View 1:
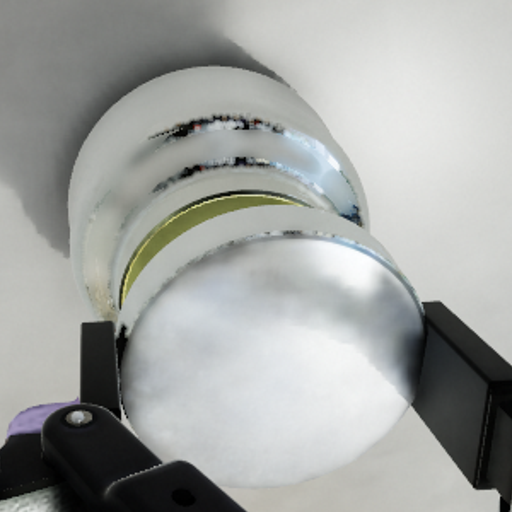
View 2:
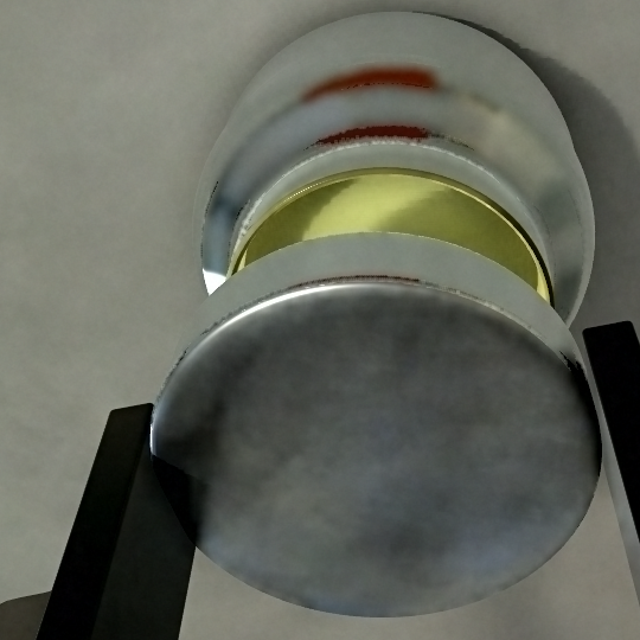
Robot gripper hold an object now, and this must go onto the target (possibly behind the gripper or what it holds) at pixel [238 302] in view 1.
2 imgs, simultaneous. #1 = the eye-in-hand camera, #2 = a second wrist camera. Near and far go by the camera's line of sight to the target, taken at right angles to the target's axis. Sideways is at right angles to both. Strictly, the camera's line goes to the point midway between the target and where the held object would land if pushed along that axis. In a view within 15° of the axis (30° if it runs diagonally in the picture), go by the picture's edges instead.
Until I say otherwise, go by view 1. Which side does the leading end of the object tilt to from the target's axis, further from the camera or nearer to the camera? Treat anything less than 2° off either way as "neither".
neither
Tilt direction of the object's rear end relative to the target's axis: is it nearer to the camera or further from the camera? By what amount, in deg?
nearer, 1.1°
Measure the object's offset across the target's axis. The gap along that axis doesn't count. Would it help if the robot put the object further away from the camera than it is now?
Yes
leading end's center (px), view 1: (262, 340)
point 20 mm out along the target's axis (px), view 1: (254, 349)
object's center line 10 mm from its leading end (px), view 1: (271, 367)
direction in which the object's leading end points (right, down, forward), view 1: [-0.07, -0.51, 0.86]
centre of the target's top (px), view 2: (388, 324)
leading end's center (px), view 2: (378, 415)
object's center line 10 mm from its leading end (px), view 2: (376, 460)
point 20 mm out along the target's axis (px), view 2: (383, 395)
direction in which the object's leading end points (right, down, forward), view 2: [0.01, -0.51, 0.86]
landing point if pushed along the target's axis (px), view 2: (384, 339)
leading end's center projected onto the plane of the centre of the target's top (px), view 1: (244, 291)
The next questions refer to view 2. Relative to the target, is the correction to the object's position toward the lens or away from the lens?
Toward the lens
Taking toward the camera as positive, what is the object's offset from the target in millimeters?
-3 mm
